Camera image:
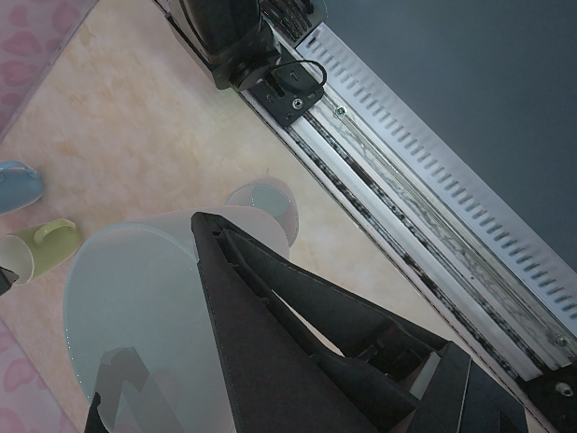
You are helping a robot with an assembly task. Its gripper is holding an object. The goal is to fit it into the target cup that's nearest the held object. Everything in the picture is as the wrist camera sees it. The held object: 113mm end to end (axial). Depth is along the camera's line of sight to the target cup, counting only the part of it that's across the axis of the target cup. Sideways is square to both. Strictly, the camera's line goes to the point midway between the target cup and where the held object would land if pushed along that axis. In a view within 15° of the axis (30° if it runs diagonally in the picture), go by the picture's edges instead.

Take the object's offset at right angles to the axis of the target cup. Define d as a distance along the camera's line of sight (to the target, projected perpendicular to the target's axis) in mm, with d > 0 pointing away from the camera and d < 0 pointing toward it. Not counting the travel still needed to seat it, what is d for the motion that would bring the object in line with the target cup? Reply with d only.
10.8

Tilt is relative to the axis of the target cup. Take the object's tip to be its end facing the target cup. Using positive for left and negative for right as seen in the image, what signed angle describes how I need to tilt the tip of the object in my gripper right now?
10°

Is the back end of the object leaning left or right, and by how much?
Left, 10°

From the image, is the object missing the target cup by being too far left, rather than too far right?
No

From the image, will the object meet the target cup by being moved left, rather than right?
Yes

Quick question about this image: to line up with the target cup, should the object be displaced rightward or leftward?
It should be displaced leftward.

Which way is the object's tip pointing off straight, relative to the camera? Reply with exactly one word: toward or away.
away

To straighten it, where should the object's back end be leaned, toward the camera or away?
It should be leaned away from the camera.
